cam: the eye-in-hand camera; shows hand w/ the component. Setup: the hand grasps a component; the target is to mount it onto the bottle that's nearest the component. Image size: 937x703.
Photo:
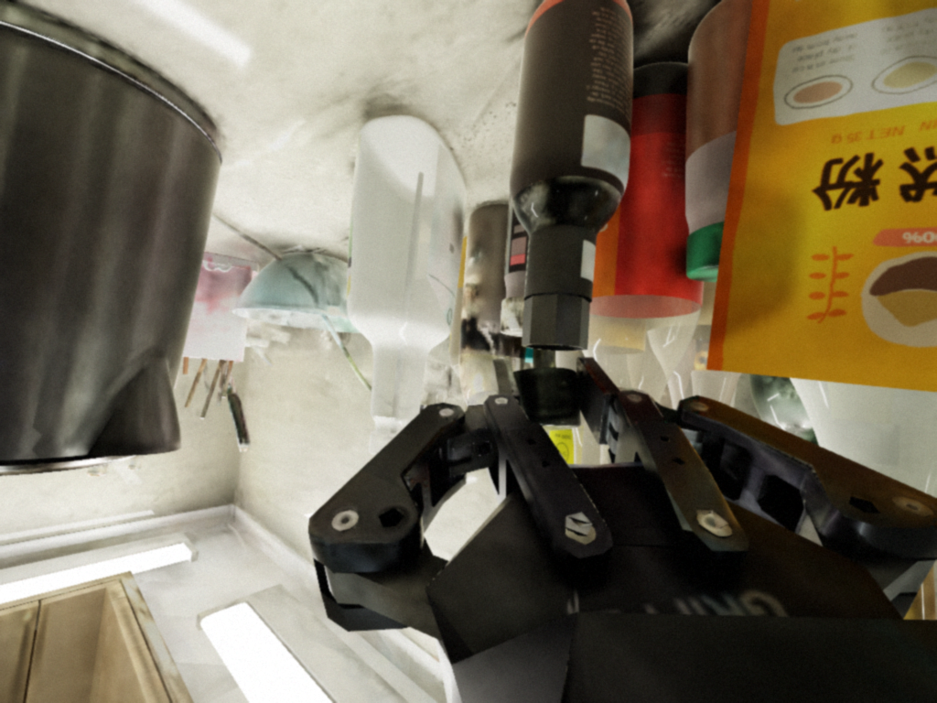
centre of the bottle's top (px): (553, 347)
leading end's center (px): (539, 375)
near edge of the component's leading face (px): (538, 367)
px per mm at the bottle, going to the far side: 0.2
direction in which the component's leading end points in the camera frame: [-0.03, -0.96, 0.27]
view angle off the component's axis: 79 deg
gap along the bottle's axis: 0.0125 m
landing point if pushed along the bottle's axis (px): (541, 348)

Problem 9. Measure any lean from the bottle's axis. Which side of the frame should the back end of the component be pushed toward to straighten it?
Left

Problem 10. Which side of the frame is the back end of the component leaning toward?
Right

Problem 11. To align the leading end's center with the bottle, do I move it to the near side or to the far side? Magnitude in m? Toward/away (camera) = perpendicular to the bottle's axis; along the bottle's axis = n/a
Unclear from this view: probably between 0.0190 m to the near side and 0.0010 m to the near side. A closer look or another angle would help.

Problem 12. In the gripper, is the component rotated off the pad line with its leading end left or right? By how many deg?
left, 1 deg

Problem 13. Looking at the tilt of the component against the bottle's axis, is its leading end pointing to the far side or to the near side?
far side

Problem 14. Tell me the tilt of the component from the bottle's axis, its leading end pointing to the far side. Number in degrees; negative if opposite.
+10
